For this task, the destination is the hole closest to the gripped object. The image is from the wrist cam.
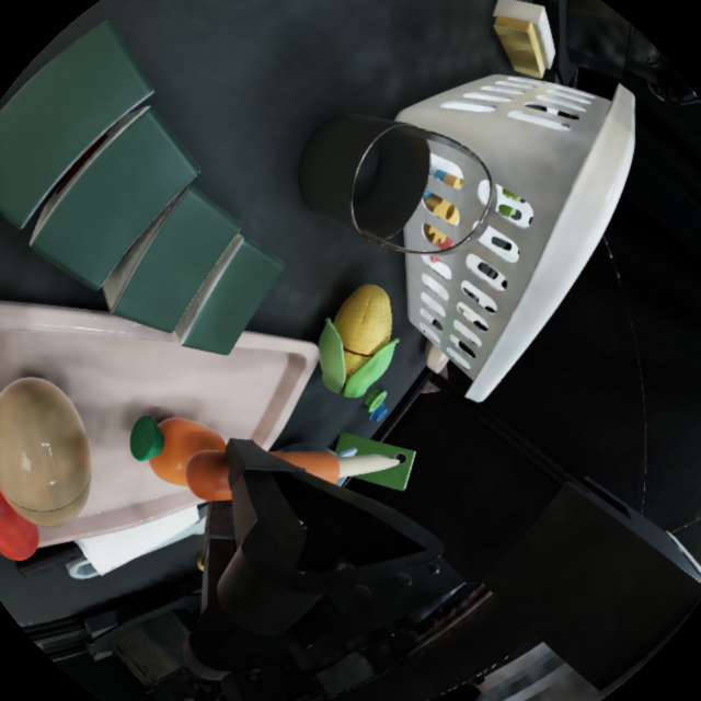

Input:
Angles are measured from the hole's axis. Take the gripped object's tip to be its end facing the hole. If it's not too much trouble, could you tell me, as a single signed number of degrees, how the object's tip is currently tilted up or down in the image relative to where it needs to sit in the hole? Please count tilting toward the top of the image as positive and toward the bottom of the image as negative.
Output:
+4°
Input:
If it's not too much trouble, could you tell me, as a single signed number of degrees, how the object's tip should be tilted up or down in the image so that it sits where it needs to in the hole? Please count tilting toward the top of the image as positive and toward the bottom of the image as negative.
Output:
-4°
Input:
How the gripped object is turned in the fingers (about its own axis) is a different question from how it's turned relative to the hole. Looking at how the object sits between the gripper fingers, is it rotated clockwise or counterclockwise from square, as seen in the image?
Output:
Counterclockwise
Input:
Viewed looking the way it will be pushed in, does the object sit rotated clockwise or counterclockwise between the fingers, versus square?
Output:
counterclockwise
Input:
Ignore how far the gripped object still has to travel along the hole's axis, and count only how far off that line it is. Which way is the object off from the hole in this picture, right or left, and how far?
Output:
Right, 4.4 mm
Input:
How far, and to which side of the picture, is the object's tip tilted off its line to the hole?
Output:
22° to the right
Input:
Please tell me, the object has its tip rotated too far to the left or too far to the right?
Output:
Too far to the right.
